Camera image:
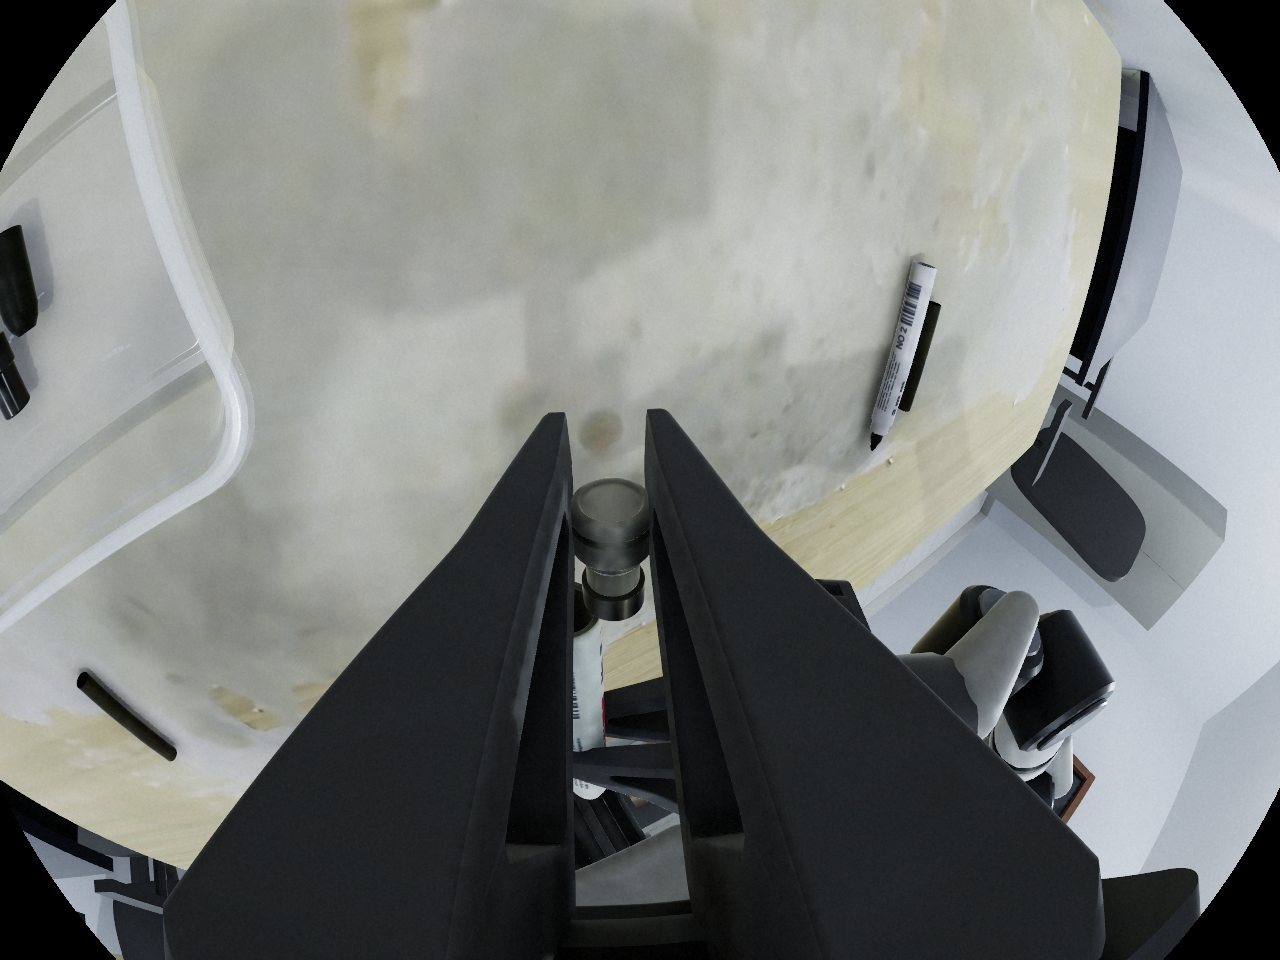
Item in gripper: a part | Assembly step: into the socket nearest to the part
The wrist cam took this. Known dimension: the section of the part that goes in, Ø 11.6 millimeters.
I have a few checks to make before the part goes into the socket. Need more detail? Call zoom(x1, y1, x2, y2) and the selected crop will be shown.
zoom(490, 440, 750, 700)
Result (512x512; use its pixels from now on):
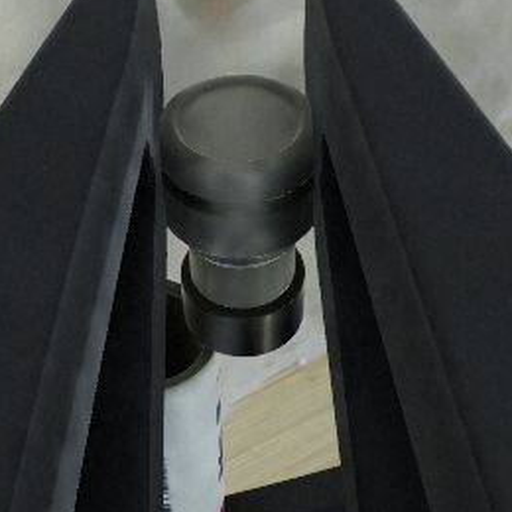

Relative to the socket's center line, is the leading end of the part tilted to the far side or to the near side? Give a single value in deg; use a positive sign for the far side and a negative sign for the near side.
-1

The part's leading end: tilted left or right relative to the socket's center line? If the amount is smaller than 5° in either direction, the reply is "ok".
ok
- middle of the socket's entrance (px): (145, 331)
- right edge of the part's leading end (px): (303, 307)
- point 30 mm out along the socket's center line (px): (121, 95)
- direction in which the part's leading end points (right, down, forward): [-0.02, 0.79, 0.61]
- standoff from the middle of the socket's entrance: 2.8 mm
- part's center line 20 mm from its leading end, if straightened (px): (245, 161)
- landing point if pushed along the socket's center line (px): (243, 329)
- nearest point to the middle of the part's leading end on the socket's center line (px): (143, 314)
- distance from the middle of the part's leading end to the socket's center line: 9.7 mm
